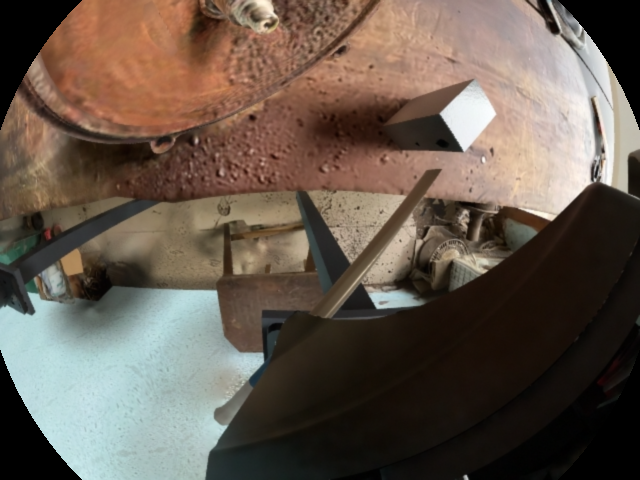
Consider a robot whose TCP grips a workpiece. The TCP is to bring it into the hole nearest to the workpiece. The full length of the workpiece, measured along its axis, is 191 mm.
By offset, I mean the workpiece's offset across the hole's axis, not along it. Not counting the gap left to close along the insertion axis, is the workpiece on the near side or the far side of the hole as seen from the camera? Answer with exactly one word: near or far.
near

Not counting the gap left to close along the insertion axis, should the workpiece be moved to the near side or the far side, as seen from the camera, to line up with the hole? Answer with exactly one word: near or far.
far

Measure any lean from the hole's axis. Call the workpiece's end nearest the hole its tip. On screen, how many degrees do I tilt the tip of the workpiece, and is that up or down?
6°, down

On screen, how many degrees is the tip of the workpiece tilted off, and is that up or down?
6°, up

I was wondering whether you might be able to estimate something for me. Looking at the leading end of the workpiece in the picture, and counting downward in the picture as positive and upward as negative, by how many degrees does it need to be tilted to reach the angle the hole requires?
+6°

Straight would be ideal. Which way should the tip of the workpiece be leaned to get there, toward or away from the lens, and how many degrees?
Toward the lens, 11°

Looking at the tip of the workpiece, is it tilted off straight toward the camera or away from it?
Away

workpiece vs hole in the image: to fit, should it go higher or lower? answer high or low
high

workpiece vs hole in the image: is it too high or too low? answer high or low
low
